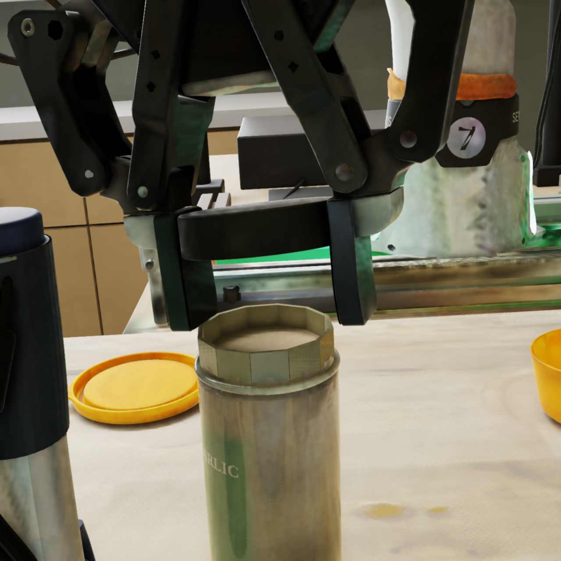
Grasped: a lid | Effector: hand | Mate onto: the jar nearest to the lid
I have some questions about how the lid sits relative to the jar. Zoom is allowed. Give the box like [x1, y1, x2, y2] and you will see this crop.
[150, 160, 410, 420]
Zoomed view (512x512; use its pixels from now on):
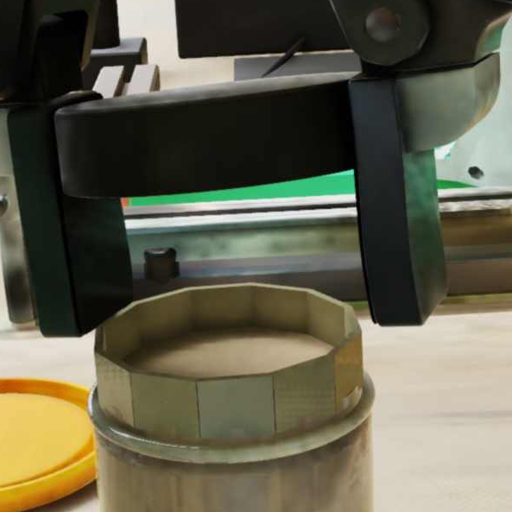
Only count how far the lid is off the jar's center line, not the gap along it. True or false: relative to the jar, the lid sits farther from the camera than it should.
False
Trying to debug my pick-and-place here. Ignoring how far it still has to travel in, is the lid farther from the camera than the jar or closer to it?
Closer
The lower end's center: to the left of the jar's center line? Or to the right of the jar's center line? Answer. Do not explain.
Right
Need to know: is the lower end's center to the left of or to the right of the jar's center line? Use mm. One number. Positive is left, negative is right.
-1.4
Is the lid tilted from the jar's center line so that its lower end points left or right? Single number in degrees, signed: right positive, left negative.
+4
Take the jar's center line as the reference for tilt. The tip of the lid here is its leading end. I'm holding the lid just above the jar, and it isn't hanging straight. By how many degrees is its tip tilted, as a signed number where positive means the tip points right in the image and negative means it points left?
4°
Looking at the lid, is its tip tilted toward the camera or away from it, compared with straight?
toward
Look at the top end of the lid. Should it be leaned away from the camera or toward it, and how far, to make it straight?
Toward the camera, 10 degrees
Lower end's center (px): (225, 174)
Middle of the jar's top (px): (226, 327)
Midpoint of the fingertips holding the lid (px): (244, 333)
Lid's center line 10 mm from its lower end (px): (217, 110)
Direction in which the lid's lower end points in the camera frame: [0.12, 0.98, 0.14]
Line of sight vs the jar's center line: 69°
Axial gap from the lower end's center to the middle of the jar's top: 27.2 mm
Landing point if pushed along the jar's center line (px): (235, 338)
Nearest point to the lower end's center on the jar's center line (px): (216, 167)
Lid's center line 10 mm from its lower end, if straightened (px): (221, 111)
